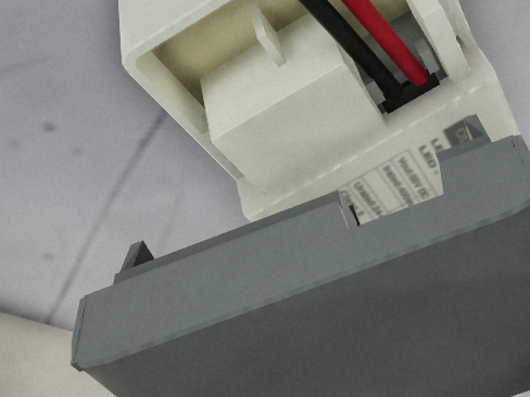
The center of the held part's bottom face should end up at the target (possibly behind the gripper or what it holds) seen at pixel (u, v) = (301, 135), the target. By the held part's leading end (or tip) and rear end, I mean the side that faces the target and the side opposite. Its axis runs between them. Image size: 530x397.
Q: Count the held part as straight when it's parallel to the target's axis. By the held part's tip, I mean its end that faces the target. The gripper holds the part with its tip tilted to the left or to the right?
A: The tip is tilted to the right.
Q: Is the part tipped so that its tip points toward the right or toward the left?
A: Its tip points toward the right.
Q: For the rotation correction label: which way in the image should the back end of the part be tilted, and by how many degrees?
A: Right, 6°
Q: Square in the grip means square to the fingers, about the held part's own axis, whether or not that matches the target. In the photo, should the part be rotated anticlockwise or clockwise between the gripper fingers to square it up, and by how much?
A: It should be rotated 14° anticlockwise between the fingers.
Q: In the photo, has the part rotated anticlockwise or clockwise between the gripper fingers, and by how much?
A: It has rotated 14° clockwise between the fingers.
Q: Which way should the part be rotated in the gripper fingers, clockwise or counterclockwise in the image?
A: Counterclockwise
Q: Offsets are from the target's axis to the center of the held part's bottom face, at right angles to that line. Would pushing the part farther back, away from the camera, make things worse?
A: No
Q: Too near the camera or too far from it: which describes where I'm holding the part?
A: Too near the camera.
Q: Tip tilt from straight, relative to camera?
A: 5° away from the camera.
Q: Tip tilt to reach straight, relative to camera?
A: 5° toward the camera.
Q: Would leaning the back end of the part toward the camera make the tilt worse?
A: Yes
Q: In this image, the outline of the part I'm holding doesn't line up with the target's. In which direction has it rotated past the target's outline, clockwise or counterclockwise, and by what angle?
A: Clockwise, 8°.
